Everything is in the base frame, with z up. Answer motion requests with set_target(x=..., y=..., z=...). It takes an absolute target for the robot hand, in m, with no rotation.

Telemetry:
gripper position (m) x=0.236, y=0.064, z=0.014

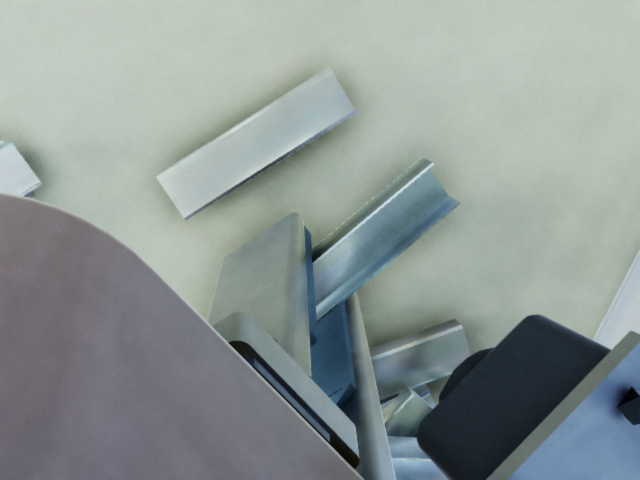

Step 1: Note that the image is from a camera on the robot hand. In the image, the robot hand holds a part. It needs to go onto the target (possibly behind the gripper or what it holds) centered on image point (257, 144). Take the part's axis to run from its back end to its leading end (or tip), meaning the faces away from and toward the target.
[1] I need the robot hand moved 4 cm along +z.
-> set_target(x=0.236, y=0.064, z=0.054)
